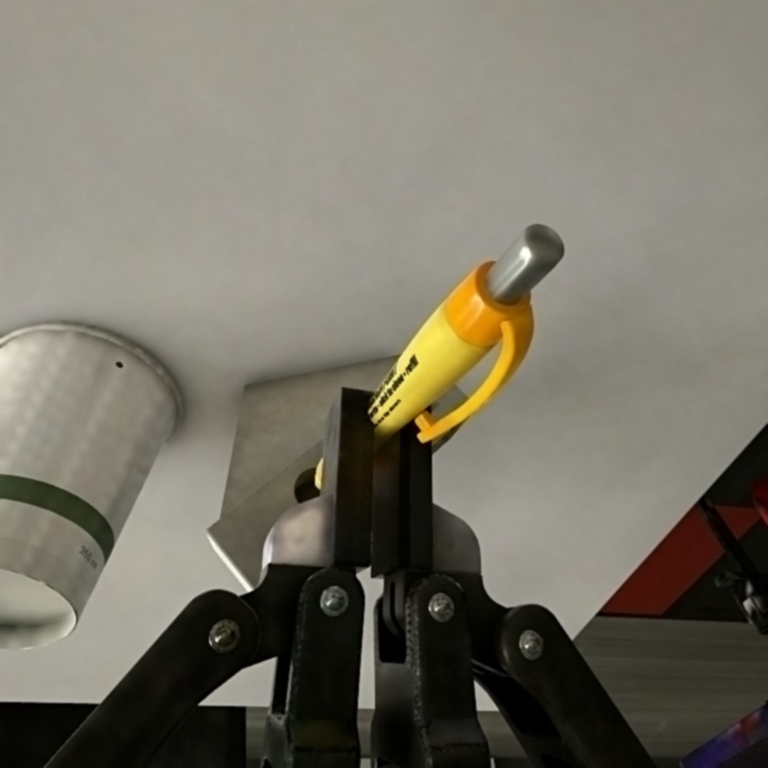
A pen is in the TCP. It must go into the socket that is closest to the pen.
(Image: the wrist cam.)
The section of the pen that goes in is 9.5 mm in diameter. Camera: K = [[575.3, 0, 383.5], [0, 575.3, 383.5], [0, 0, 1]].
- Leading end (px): [321, 483]
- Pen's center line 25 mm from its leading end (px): [337, 465]
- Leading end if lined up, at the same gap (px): [317, 488]
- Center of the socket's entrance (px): [316, 489]
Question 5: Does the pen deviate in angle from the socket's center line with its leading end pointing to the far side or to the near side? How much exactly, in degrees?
1° to the far side
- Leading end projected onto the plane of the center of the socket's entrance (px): [321, 484]
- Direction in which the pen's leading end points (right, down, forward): [-0.29, 0.36, 0.89]
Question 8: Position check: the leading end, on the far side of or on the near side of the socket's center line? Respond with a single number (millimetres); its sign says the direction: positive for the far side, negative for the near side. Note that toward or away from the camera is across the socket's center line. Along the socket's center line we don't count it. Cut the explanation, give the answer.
2.0
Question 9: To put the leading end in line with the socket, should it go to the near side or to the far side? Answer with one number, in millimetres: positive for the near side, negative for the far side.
2.0
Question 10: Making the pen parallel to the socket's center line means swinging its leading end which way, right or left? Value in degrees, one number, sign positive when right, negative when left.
7
